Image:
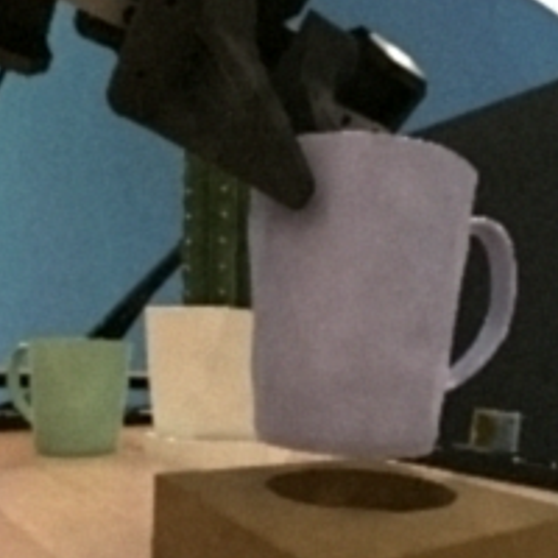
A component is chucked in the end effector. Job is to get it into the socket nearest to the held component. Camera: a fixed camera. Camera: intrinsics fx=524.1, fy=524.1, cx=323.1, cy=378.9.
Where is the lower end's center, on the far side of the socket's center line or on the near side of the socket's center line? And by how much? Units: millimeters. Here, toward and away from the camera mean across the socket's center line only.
Unclear from this view: probably between 2.0 mm to the near side and 18.0 mm to the far side. I'd look again from closer, or from another side.

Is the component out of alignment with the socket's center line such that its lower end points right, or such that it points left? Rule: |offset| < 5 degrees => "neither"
neither

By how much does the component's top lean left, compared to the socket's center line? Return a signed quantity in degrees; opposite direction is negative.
-1

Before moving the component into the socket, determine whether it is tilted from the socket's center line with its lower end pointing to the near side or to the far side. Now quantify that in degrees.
far side, 1 degree
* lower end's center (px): [343, 441]
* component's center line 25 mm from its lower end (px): [347, 377]
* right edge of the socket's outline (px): [456, 492]
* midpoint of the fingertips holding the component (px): [317, 210]
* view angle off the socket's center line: 78 degrees
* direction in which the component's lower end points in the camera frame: [-0.07, 1.00, 0.03]
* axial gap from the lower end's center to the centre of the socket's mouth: 16.8 mm
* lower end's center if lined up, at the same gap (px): [362, 443]
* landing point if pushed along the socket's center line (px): [340, 484]
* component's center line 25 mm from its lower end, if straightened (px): [346, 377]
